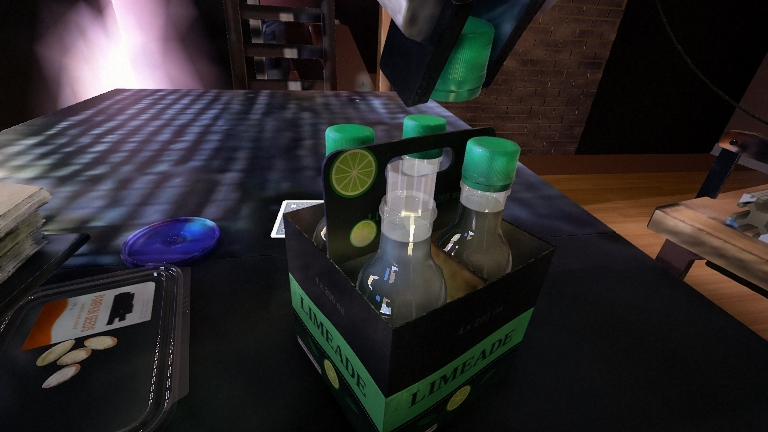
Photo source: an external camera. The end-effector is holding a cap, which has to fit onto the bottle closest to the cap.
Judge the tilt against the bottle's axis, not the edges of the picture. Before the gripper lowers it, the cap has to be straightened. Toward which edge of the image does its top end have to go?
Left
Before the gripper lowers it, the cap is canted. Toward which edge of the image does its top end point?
Right
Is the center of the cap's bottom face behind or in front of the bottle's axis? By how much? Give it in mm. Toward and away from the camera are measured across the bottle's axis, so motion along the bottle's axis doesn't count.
In front, 3.3 mm
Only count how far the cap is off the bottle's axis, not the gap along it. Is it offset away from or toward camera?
Toward
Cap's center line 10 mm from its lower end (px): (449, 57)
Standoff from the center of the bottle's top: 33.4 mm
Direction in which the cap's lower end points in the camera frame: [-0.04, 0.73, 0.68]
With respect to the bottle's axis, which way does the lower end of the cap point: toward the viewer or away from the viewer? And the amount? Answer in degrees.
Away, 13 degrees
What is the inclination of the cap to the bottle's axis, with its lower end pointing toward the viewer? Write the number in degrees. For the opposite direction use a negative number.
-13
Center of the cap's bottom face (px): (444, 86)
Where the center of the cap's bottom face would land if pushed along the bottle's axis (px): (434, 173)
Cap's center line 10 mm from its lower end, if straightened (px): (448, 56)
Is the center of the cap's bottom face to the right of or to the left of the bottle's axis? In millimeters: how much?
Right, 9.3 mm
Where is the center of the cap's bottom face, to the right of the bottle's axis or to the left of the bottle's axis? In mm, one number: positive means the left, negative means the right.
-9.3
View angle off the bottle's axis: 68 degrees
